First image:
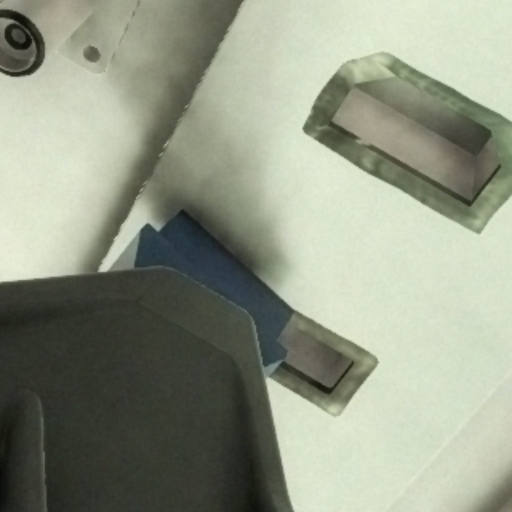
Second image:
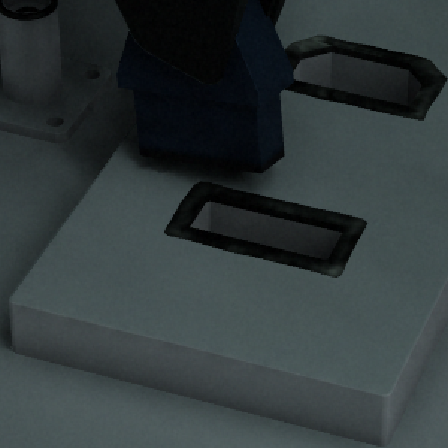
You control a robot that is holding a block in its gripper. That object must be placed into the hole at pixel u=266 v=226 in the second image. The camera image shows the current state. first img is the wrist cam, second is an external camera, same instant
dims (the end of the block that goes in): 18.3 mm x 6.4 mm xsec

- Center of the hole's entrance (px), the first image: [277, 340]
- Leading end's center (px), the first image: [223, 276]
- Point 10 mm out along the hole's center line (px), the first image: [256, 399]
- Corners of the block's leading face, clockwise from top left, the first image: [182, 208], [295, 311], [264, 345], [153, 244]
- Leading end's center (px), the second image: [212, 155]
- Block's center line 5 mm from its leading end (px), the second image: [209, 120]
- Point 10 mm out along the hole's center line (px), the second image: [266, 164]
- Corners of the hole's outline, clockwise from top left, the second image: [206, 193], [346, 226], [327, 260], [184, 226]
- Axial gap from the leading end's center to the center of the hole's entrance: 3.2 mm
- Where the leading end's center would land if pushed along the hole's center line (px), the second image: [212, 175]
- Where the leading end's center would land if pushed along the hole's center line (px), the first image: [230, 260]
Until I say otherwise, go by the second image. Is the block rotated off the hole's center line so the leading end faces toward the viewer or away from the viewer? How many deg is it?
Toward, 14°
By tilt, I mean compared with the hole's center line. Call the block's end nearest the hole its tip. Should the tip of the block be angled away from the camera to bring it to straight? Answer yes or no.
yes
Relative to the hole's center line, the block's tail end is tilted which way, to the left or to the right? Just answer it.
Left
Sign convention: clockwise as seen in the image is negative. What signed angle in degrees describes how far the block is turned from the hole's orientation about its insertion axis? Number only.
-7
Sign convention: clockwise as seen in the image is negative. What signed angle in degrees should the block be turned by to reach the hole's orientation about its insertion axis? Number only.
7
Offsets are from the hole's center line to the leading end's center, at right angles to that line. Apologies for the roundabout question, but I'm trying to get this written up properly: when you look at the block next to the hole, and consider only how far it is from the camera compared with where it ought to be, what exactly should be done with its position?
Move it closer to the camera
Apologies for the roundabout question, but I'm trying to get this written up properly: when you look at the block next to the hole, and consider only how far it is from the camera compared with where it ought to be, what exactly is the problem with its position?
It's too far from the camera
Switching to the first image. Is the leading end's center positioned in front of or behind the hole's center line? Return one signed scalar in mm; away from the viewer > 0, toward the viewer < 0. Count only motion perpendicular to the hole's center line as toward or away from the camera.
-9.2
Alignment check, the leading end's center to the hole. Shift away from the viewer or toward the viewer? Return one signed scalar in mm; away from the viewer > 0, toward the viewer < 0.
9.2
